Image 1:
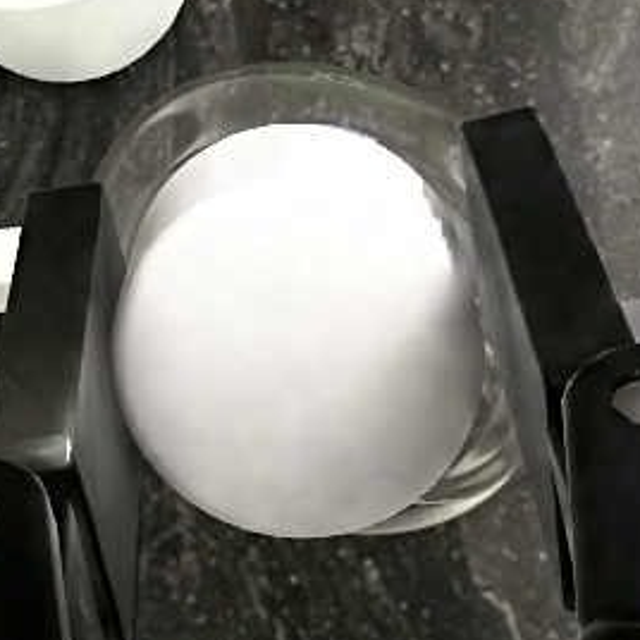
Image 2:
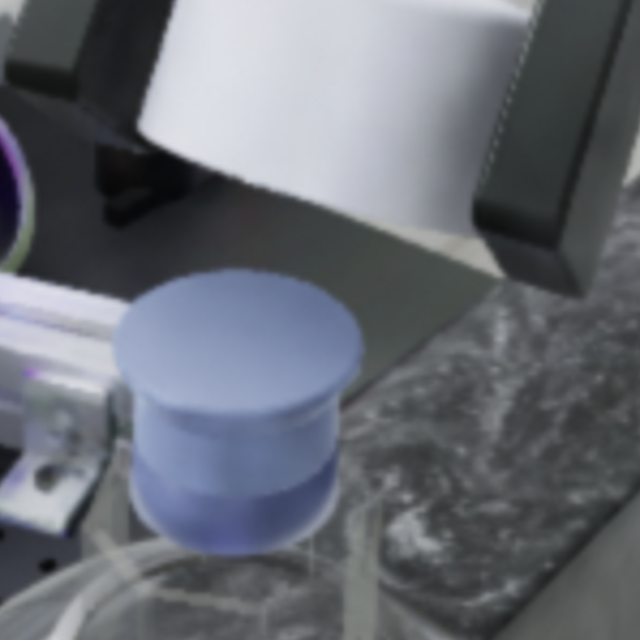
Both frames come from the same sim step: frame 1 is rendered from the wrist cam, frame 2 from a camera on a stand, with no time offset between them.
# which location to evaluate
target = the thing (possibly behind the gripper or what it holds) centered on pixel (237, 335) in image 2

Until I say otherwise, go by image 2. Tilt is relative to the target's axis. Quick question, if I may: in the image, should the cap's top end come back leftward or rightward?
It should come back 14.8° leftward.
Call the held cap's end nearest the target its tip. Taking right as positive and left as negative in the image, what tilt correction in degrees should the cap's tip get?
14.8°
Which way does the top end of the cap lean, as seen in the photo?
Right
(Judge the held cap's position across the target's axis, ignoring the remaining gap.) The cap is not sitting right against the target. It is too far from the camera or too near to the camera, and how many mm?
Too far from the camera, by 5 mm.
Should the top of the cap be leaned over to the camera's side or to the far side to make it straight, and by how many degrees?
To the camera's side, 22.7 degrees.
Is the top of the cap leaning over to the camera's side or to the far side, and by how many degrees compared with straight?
To the far side, 22.7 degrees.
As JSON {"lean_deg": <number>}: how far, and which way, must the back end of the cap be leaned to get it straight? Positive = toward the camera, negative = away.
{"lean_deg": 22.7}
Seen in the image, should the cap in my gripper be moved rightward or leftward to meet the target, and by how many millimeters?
Leftward, 7 mm
